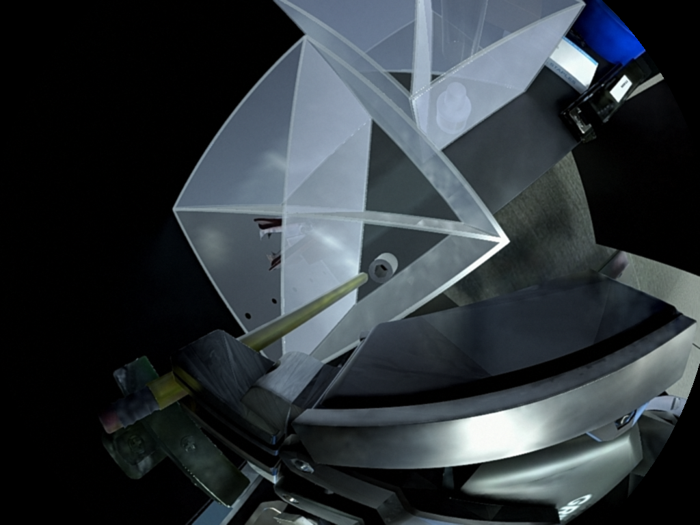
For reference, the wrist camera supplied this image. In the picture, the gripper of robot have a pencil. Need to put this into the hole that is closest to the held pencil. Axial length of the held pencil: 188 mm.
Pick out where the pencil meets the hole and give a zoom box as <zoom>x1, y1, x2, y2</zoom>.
<zoom>320, 220, 420, 320</zoom>
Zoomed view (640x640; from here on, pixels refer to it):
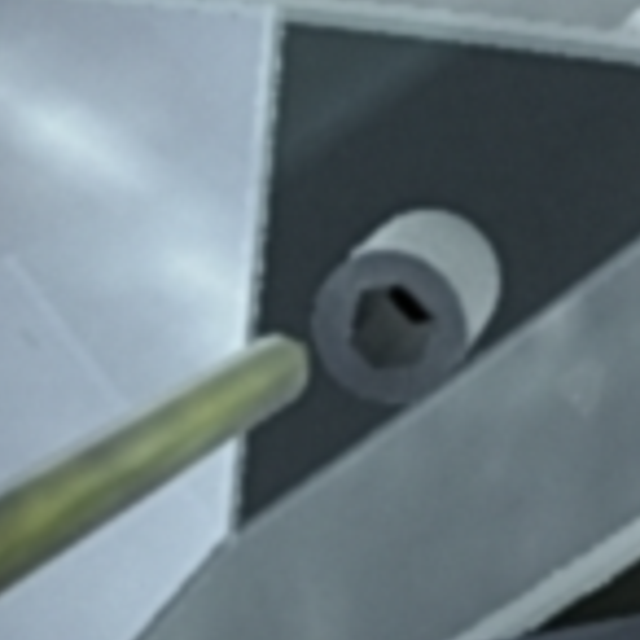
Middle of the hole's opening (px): (387, 327)
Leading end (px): (311, 346)
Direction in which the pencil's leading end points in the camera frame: [0.40, -0.16, 0.90]
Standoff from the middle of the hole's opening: 33.0 mm
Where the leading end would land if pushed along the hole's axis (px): (367, 292)
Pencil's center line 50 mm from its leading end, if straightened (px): (182, 470)
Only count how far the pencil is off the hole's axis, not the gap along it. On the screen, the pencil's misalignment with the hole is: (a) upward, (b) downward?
(a) upward
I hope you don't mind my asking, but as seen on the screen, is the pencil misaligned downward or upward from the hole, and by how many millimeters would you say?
Upward, 5.0 mm
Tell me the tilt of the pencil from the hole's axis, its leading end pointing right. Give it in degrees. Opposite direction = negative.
6
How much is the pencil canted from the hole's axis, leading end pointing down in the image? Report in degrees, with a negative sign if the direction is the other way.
2
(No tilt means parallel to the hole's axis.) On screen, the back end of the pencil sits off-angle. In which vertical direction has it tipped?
Up
